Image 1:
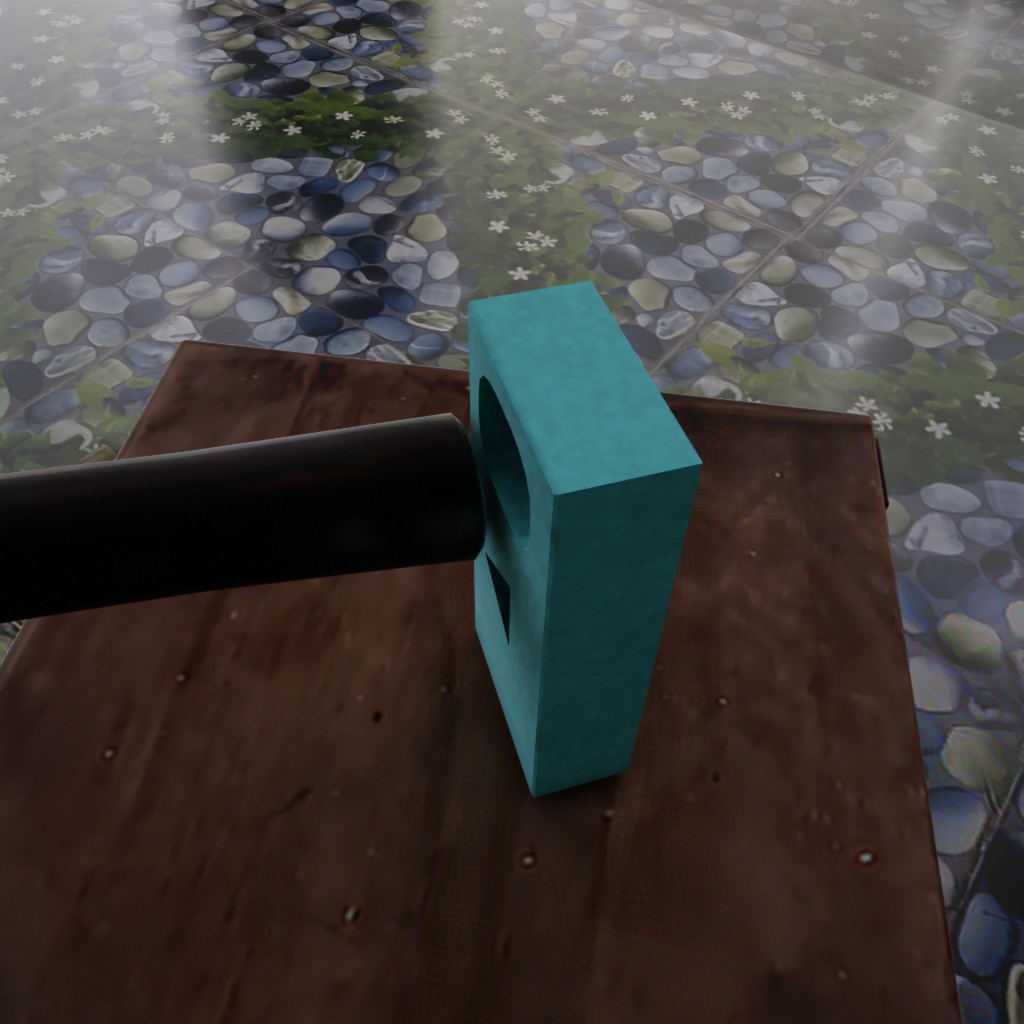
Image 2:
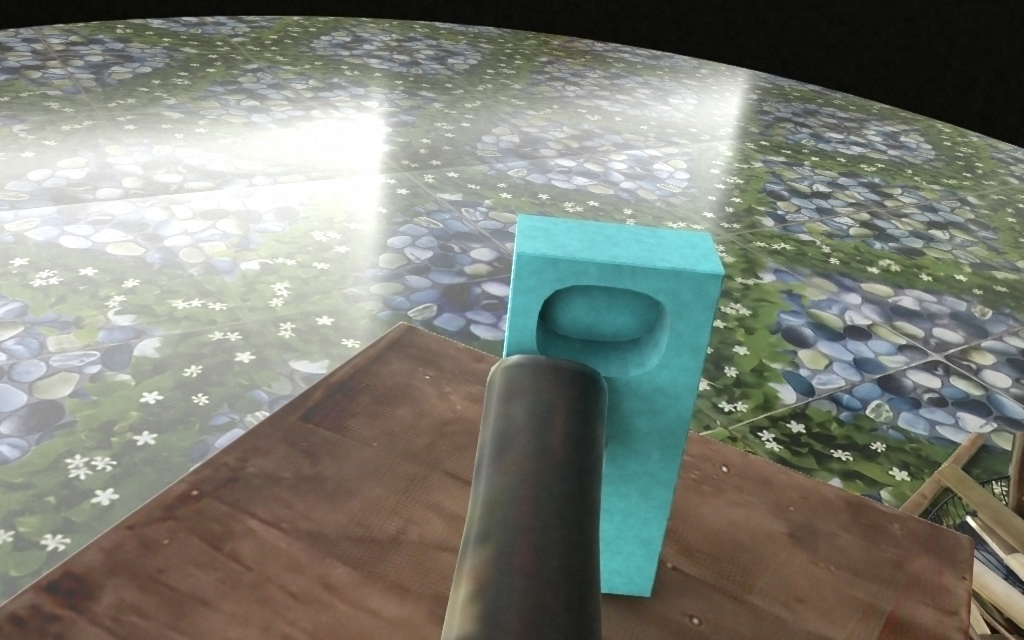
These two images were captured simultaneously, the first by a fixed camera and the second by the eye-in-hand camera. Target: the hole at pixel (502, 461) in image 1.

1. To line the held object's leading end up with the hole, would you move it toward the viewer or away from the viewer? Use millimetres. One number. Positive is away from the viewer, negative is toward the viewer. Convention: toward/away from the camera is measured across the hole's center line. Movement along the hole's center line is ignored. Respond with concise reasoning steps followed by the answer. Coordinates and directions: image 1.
Image 1: leading end at (471, 484), hole at (502, 461)
Image 2: leading end at (546, 393), hole at (602, 332)
Let g be the gap along the axis, d the offset away from image 1's camera, and s the offset downward in image 1
s ≈ 2.9 mm
In image 1 it looks 6.8 mm out along the axis: 0.98 g + 0.21 d = 6.8
In image 2 it looks -14.8 mm across the axis (right is positive): -0.83 d + 0.56 s = -14.8
Solving: g = 2.7 mm, d = 19.8 mm
So: -19.8
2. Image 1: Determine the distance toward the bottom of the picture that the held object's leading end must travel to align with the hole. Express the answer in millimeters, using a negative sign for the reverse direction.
-2.9
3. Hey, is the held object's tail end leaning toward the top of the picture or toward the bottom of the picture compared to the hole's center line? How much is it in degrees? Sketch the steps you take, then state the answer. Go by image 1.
Leading end at (471, 484)
50 mm back along its center line: (204, 520)
If it were straight, that would be at (208, 540)
The difference has a component of 20.3 px toward the top of the picture
At about 5.47 px/mm, that's 20.3 / 5.47 = 3.7 mm
Its tail end leans asin(3.7 / 50) = 4° that way, so its leading end points toward the bottom of the picture
So: up, 4°
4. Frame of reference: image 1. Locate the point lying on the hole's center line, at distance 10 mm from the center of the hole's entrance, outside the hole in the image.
(446, 473)
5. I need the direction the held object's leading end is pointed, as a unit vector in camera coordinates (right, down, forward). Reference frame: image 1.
[0.97, -0.14, 0.21]
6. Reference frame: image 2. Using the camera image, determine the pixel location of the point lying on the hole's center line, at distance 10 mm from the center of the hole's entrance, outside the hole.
(604, 354)
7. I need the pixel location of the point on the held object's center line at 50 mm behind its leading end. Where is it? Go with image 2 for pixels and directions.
(533, 524)
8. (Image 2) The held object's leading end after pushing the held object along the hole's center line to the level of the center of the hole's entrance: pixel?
(546, 386)
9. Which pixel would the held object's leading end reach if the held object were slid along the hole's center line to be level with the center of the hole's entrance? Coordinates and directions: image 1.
(485, 481)
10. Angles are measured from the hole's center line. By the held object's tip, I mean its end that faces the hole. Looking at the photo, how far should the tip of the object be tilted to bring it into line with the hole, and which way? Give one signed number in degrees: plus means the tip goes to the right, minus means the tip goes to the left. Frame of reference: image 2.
-3°
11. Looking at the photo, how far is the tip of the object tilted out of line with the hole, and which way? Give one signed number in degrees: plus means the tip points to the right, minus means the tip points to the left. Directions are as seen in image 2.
3°
